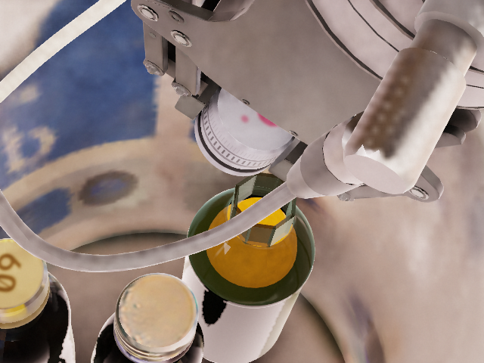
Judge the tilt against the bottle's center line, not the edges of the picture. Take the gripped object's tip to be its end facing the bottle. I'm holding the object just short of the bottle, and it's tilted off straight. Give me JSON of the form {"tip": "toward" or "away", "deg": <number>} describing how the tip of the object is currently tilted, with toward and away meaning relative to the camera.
{"tip": "away", "deg": 3}

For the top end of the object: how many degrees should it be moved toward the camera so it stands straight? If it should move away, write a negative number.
-3°

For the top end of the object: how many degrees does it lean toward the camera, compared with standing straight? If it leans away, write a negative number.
+3°

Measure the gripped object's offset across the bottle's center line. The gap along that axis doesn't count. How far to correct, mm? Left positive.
-15.1 mm

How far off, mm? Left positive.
15.1 mm

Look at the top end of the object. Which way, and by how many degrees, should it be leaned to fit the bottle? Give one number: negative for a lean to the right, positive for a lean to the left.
+15°

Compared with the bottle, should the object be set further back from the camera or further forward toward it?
Further forward
